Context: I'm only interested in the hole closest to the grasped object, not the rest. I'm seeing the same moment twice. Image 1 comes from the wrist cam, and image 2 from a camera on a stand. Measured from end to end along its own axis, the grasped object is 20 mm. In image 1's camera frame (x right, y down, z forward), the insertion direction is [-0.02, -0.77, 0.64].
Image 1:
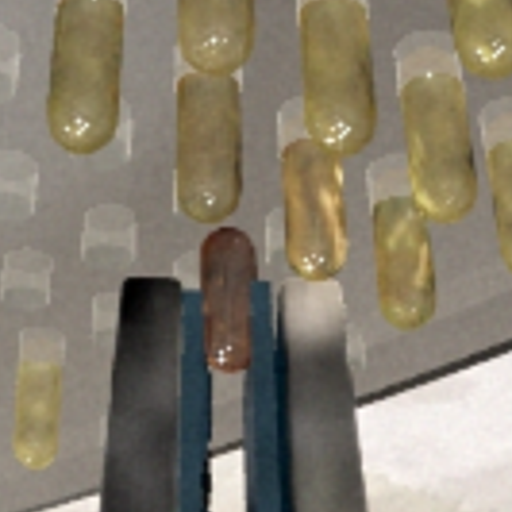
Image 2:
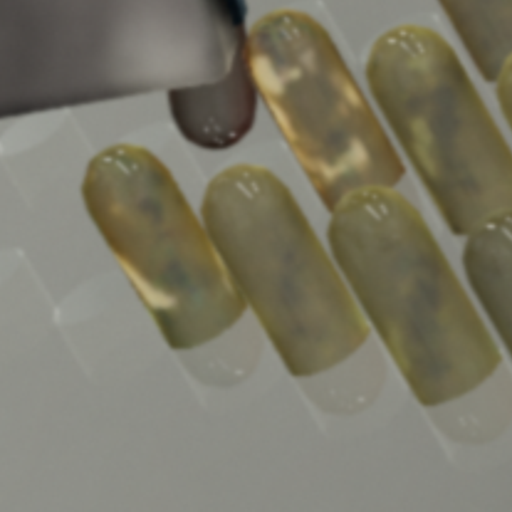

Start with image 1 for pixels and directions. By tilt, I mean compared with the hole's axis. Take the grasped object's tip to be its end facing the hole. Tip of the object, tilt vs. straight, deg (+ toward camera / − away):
-19.7°
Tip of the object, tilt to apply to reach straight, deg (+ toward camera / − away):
19.7°
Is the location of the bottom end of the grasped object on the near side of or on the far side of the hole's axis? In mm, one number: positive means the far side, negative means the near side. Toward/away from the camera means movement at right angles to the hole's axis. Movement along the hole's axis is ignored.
0
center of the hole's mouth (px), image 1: [203, 210]
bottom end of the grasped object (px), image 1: [226, 236]
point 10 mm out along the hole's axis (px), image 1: [203, 290]
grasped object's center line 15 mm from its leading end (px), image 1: [231, 332]
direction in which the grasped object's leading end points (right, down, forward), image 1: [-0.04, -0.51, 0.86]
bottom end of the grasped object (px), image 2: [220, 144]
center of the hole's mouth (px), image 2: [247, 166]
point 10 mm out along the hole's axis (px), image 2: [180, 53]
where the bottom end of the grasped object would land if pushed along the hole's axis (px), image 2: [244, 183]
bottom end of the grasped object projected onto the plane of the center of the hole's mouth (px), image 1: [226, 209]
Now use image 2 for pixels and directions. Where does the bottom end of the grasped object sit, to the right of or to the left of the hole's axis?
left
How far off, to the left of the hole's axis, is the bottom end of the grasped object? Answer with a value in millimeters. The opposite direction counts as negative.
1
